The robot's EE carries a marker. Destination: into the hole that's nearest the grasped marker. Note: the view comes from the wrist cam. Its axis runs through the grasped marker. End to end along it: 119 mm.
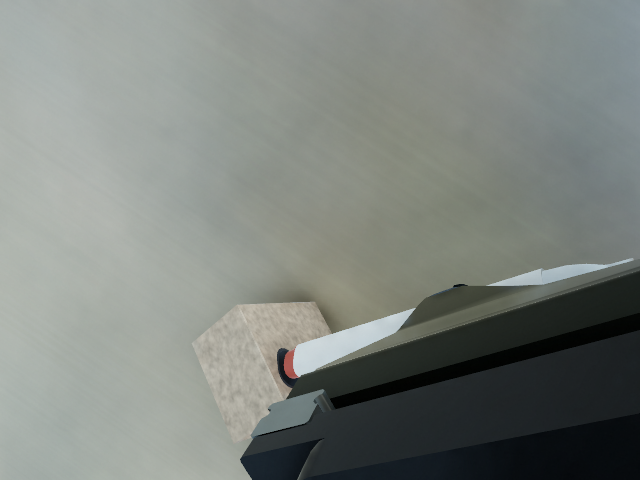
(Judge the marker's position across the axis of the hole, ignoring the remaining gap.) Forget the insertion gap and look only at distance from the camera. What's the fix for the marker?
Move it away from the camera.
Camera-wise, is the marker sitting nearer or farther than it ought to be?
nearer
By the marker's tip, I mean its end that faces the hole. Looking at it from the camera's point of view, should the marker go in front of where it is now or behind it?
behind
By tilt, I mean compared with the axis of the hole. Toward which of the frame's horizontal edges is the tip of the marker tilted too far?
Toward the top edge
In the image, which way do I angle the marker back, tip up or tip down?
Tip down
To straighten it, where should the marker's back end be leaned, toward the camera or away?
It should be leaned away from the camera.
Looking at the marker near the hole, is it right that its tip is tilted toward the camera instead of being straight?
No
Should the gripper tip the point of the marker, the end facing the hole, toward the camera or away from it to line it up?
Toward the camera
